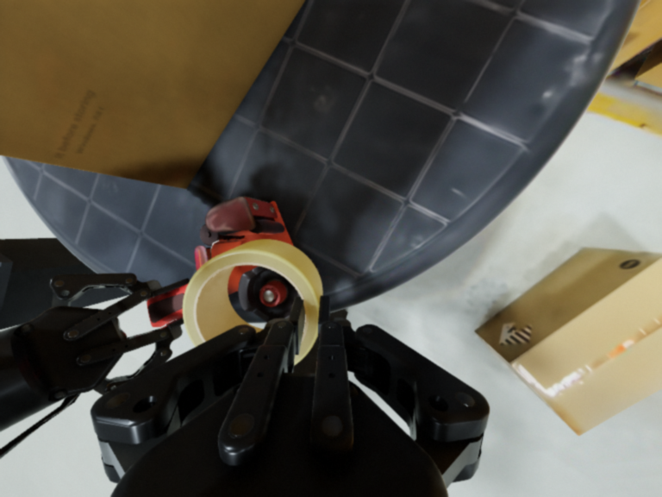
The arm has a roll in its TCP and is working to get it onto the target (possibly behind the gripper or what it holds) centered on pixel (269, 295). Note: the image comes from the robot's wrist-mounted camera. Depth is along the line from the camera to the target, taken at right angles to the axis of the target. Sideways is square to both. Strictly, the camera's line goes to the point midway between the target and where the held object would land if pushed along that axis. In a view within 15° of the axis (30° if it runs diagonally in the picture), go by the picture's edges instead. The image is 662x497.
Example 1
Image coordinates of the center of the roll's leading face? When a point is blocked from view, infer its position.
(269, 291)
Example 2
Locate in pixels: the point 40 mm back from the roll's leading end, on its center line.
(255, 311)
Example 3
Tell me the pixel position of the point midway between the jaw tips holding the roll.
(312, 308)
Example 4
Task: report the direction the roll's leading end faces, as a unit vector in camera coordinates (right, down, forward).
[-0.01, -0.19, 0.98]
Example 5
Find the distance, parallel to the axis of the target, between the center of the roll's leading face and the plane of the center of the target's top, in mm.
10 mm
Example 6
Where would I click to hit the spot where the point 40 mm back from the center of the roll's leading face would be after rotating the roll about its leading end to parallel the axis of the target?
(244, 306)
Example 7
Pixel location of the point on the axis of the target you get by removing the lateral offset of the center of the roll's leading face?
(264, 299)
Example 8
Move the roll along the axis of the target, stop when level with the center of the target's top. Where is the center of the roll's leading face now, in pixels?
(274, 288)
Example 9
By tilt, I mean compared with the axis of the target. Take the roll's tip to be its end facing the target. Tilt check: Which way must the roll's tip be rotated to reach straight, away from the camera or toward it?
The tip must be rotated 6.4° toward the camera.
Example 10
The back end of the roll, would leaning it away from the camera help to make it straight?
Yes
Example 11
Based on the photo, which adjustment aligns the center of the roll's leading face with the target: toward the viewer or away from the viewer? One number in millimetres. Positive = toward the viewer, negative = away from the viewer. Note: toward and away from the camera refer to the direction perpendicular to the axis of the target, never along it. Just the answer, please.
-8
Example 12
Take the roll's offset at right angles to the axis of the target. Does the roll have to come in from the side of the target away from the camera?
No
